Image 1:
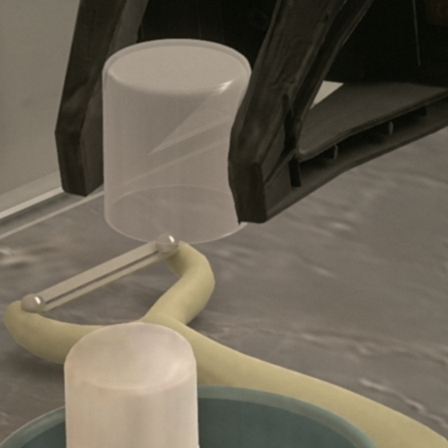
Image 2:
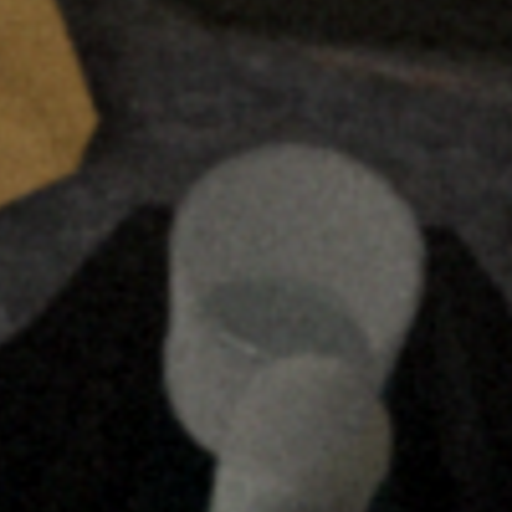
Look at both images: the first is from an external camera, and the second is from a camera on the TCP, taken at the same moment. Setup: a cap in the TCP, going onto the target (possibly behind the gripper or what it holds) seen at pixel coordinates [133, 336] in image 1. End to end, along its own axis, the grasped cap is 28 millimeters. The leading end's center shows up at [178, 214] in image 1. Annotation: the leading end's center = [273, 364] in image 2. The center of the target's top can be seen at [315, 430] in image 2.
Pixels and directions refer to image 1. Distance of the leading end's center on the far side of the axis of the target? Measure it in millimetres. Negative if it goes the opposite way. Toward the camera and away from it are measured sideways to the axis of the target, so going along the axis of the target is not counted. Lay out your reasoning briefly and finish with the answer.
Image 1: leading end at [178, 214], target at [133, 336]
Image 2: leading end at [273, 364], target at [315, 430]
Let g be the gap along the axis, d the offset away from image 1's camera, and s the offset to the right in image 1
s ≈ 8.5 mm
In image 1 it looks 21.0 mm out along the axis: 0.9 g + 0.44 d = 21.0
In image 2 it looks 5.0 mm out along the axis: 0.38 g - 0.71 d - 0.59 s = 5.0
Solving: g = 24.0 mm, d = -1.3 mm
So: -1.3

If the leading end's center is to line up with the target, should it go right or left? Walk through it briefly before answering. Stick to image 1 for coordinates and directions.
Leading end at [178, 214], target at [133, 336]
Gap along the axis ≈ 24.1 mm
Pushed straight on, it lands at [181, 338]
Its miss has a component of 48.2 px right
Scale that way ≈ 5.68 px/mm
Offset = 48.2 / 5.68 = 8.5 mm
So: Left
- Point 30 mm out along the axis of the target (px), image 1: [127, 181]
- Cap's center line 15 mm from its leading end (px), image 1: [177, 134]
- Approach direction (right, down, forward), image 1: [0.03, 0.89, 0.46]
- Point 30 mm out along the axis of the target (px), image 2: [352, 334]
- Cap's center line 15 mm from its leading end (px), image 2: [286, 306]
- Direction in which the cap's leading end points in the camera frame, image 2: [-0.12, 0.62, 0.77]
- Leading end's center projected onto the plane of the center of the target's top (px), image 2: [254, 437]
